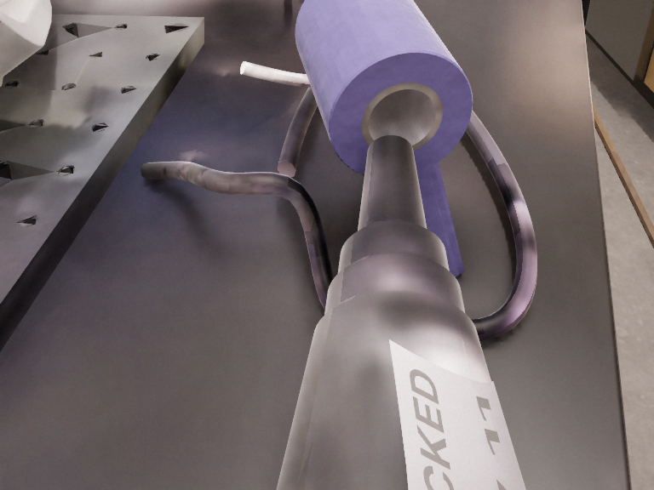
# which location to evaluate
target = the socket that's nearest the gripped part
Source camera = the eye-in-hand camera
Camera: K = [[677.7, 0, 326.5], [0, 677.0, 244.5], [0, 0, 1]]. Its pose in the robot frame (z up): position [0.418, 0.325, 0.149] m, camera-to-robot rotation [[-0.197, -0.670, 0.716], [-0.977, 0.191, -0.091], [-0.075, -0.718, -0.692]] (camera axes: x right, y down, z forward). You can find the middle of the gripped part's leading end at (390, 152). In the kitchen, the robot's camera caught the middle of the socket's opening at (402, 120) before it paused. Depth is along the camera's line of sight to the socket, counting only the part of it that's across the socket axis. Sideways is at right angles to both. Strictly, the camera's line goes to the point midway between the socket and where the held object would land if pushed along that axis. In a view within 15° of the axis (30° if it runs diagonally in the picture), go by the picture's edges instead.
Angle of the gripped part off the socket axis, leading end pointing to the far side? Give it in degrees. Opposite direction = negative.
0
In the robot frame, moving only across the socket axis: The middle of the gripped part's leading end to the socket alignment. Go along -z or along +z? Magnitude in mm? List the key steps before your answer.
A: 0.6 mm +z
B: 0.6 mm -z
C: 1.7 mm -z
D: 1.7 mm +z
Move right ≈ 5.5 mm, along [0.00, -0.93, 0.35]
Move to the far side ≈ 0.2 mm, along [0.00, -0.35, -0.93]
z: 5.5 × 0.35 + 0.2 × -0.93 = 1.7 mm
=> D
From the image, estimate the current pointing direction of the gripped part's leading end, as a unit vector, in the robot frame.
[0.96, -0.25, 0.10]
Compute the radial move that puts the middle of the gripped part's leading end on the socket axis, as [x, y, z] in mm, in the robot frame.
[0.0, -5.2, 1.7]
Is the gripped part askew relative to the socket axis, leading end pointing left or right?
right
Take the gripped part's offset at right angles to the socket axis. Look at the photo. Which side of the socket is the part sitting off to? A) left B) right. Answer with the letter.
A
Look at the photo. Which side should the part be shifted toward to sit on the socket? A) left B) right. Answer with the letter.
B
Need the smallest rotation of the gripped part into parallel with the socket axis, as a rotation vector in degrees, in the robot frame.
[0, 6, 14]
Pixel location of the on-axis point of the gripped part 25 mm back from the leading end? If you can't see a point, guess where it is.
(392, 239)
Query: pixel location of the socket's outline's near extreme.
(389, 94)
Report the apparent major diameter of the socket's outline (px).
70 px
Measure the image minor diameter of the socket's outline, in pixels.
56 px
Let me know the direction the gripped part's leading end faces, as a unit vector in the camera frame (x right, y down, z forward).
[0.04, -0.77, 0.64]
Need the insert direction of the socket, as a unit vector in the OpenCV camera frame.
[-0.20, -0.67, 0.72]
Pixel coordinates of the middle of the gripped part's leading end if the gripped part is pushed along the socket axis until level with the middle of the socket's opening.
(380, 130)
